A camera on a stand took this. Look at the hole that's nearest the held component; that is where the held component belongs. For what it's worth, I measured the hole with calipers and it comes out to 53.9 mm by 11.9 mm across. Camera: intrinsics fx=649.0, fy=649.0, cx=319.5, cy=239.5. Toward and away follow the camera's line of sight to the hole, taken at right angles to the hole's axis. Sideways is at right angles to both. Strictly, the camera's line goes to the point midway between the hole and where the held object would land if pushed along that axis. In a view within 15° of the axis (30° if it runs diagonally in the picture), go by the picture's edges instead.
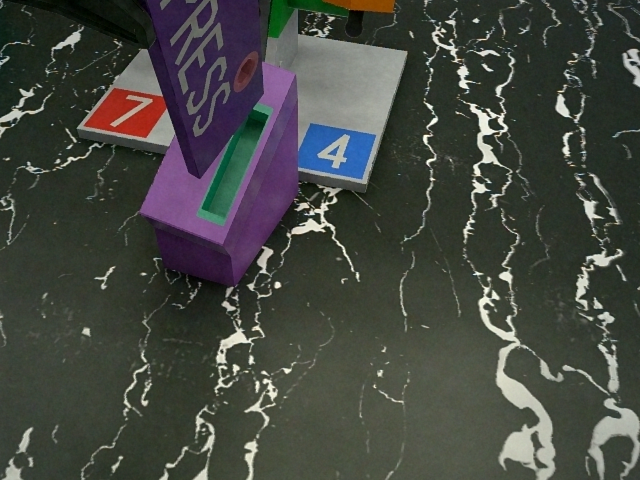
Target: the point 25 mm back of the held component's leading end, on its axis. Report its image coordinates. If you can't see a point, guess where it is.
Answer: (221,100)

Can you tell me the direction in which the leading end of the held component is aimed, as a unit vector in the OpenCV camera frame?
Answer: [-0.05, 0.33, 0.94]

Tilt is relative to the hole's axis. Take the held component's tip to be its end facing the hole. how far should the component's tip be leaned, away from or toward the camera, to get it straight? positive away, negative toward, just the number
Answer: +7°

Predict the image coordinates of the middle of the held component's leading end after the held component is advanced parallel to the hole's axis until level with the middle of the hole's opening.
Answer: (236,157)

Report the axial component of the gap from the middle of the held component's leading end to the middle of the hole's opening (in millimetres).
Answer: 33.6

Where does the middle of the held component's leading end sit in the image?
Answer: (227,132)

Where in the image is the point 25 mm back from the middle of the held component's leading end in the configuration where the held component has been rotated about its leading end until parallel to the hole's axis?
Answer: (218,108)

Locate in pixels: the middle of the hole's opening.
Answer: (235,161)

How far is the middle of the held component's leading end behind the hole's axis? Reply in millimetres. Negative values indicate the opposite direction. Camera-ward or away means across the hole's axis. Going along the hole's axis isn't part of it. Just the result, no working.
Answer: 1.4

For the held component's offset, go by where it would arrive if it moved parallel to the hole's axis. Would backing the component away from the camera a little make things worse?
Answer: Yes

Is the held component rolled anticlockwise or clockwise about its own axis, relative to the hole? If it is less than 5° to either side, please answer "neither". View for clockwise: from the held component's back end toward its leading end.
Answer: Clockwise

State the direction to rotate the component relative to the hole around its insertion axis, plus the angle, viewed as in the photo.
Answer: counterclockwise, 10°

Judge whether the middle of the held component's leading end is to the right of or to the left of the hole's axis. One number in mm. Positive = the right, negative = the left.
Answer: 1.2

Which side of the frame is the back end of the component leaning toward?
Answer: Right

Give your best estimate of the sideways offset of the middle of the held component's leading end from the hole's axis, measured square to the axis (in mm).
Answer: 1.8
